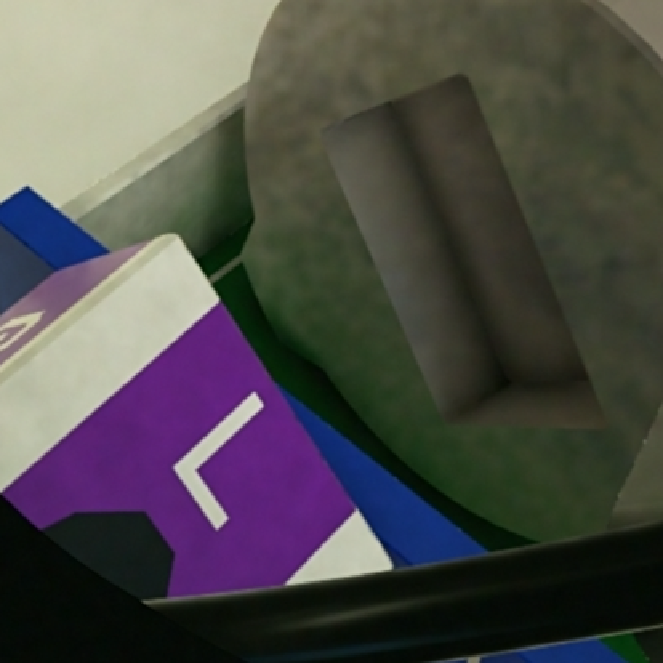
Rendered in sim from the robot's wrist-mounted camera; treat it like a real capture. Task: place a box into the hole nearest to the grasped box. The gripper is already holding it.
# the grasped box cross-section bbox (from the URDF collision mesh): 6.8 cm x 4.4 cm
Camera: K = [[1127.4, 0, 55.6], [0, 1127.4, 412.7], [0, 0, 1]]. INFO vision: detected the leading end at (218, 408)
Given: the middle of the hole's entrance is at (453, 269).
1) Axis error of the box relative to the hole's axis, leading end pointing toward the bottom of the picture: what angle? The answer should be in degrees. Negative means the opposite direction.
-11

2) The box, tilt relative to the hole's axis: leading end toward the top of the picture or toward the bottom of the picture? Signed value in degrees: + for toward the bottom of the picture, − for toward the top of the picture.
-11
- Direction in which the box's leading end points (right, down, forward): [0.71, -0.61, 0.34]

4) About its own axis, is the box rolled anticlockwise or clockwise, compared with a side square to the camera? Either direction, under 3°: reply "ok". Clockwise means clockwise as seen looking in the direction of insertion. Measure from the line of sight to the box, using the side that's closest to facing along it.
Clockwise
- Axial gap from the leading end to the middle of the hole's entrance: 57.5 mm
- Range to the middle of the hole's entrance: 23.2 cm
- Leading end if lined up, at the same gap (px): (217, 410)

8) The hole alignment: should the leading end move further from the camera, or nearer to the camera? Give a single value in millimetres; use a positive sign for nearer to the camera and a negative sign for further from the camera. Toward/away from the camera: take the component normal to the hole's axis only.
-0.8

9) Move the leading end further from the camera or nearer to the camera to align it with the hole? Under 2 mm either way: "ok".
ok

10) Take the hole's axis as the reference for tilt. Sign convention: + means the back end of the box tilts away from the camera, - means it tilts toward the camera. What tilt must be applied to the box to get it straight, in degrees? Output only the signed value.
+2

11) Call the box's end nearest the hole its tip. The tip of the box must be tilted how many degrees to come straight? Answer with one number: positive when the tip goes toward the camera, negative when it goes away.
+2°
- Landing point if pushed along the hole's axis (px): (455, 267)
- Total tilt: 11°
